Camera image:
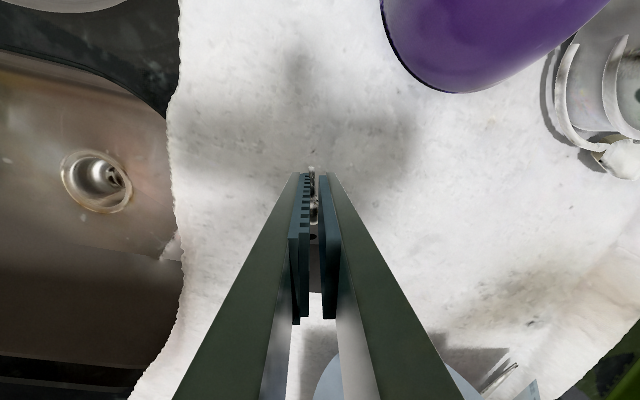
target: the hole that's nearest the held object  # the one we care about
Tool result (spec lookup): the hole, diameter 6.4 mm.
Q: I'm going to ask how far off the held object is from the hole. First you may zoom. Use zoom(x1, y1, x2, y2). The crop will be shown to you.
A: zoom(250, 150, 380, 280)
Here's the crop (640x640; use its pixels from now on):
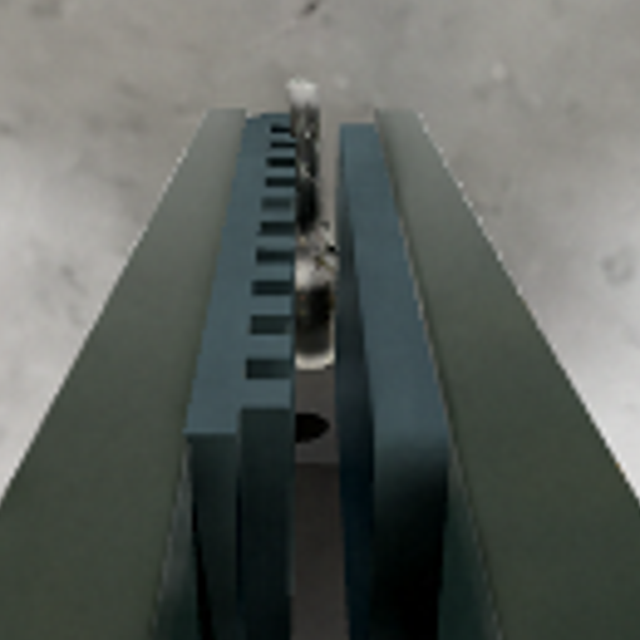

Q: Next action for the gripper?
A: Tilt the held object's tail end 20° away from the camera, pivoting on its leading end. Move the held object 0.16 cm left and 0.70 cm away from the camera. Then slide it straight in.

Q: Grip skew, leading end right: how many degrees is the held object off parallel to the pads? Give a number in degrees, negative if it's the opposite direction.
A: 2
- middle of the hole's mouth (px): (296, 427)
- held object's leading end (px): (310, 352)
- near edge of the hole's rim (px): (297, 443)
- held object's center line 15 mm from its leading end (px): (306, 214)
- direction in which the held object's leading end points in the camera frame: [0.00, 0.79, 0.61]
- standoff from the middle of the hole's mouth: 1.09 cm
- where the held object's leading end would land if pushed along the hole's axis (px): (315, 461)
